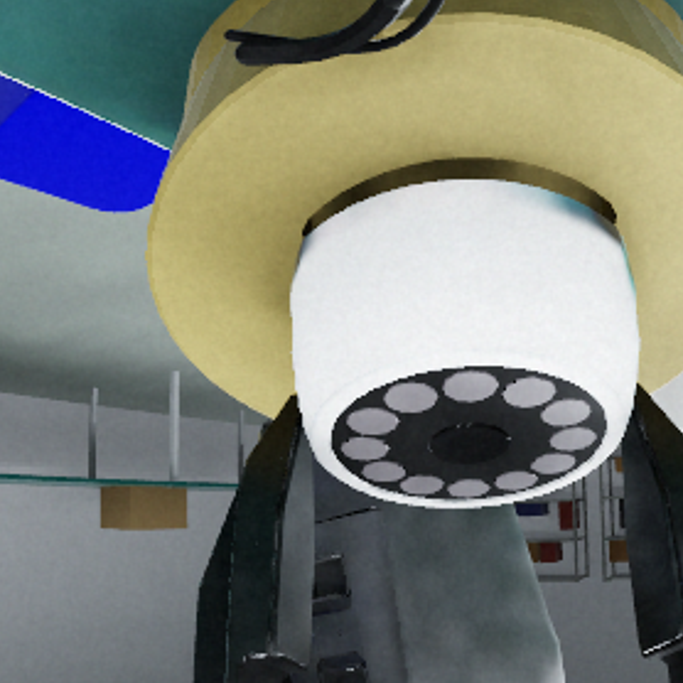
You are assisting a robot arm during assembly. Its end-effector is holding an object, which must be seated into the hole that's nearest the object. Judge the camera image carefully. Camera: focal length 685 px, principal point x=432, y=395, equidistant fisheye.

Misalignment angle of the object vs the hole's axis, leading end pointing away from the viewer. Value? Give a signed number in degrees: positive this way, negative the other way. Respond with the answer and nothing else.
0.0
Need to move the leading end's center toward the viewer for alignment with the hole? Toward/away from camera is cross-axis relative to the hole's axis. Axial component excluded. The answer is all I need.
No
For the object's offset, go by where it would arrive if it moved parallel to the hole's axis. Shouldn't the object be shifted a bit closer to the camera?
No
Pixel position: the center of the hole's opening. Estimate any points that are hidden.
x=461, y=304
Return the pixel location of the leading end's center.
x=461, y=325
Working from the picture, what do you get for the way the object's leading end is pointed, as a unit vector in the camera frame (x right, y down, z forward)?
[-0.03, -0.84, 0.54]
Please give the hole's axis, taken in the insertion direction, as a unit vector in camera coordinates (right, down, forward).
[-0.04, -0.84, 0.54]
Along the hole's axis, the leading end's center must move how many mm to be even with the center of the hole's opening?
8.3 mm
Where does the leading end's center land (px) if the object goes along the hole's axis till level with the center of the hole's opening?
x=458, y=296
